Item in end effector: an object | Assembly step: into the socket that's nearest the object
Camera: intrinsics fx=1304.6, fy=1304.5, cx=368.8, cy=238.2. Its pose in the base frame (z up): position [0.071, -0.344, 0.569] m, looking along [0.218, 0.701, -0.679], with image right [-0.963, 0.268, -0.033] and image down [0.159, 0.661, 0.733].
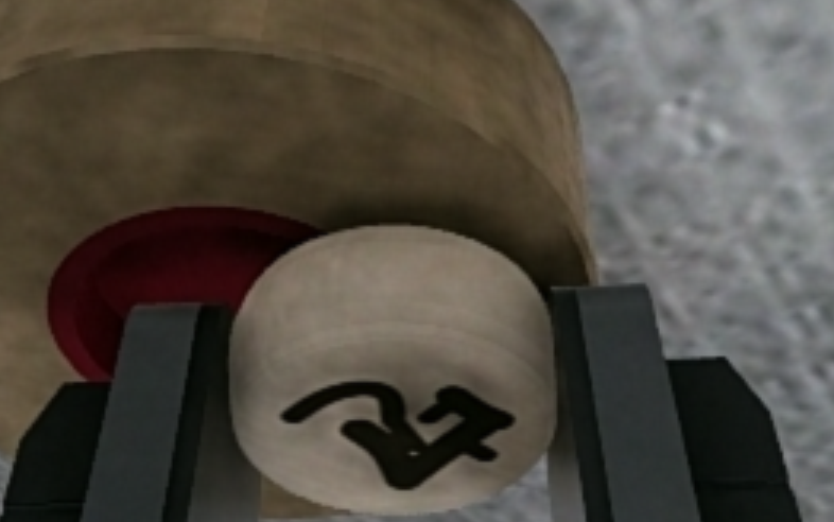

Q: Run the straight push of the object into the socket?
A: Not yet. Move the object 13 mm left and 9 mm away from the camera. Then push it straight in.

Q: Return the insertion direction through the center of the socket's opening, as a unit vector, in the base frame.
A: [0.00, 0.00, -1.00]

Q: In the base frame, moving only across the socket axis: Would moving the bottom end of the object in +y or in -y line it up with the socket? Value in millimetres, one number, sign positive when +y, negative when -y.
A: +4

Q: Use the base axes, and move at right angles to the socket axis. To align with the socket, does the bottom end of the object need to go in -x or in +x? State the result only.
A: +x

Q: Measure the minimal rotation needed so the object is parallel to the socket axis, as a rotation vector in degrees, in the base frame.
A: [1, 1, 0]
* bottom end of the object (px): (394, 318)
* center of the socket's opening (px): (228, 331)
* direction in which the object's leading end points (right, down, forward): [0.02, -0.74, 0.67]
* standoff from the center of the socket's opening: 4 mm
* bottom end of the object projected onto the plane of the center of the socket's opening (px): (395, 275)
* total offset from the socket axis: 16 mm
